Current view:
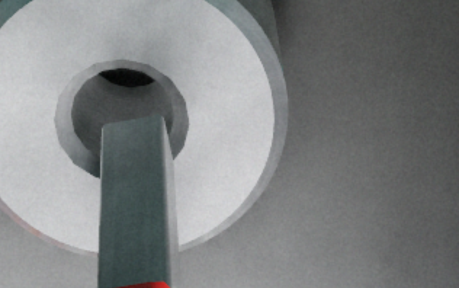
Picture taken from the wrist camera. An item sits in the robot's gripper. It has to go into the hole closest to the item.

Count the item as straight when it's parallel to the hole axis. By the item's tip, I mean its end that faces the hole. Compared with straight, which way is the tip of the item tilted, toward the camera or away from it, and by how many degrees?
Toward the camera, 6°

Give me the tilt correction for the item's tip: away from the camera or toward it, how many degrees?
Away from the camera, 6°

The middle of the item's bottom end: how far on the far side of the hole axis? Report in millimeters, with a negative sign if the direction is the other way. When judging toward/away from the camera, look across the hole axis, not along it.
0.4

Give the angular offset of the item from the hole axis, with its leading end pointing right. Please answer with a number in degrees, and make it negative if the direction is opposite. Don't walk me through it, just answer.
-3

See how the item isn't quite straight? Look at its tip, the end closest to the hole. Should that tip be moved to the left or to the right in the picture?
Right

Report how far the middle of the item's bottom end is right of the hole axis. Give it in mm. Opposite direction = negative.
2.4
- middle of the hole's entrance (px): [121, 122]
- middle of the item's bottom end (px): [137, 143]
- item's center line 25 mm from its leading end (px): [139, 260]
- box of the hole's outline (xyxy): [59, 63, 184, 178]
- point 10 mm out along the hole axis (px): [117, 155]
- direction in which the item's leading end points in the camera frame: [-0.05, -0.51, 0.86]
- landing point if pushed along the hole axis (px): [139, 126]
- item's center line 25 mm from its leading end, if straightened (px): [129, 240]
